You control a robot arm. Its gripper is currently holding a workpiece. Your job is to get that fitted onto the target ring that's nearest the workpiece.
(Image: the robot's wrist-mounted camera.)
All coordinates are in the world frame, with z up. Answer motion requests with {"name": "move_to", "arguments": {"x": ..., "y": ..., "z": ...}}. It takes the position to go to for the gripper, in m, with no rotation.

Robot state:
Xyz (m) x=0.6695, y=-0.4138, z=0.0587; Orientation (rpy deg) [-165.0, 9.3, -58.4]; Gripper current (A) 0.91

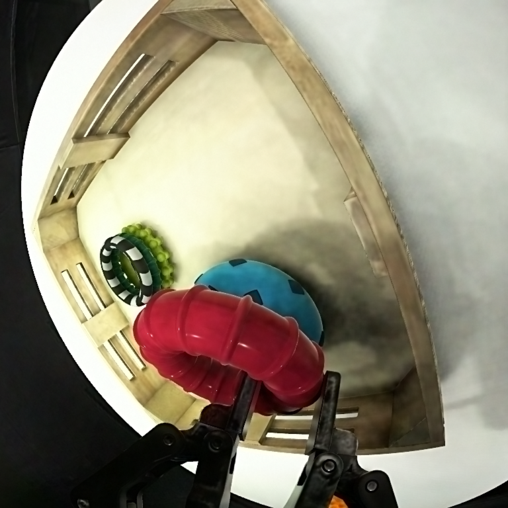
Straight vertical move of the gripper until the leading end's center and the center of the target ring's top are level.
{"name": "move_to", "arguments": {"x": 0.6695, "y": -0.4138, "z": 0.0372}}

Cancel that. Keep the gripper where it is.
{"name": "move_to", "arguments": {"x": 0.6695, "y": -0.4138, "z": 0.0587}}
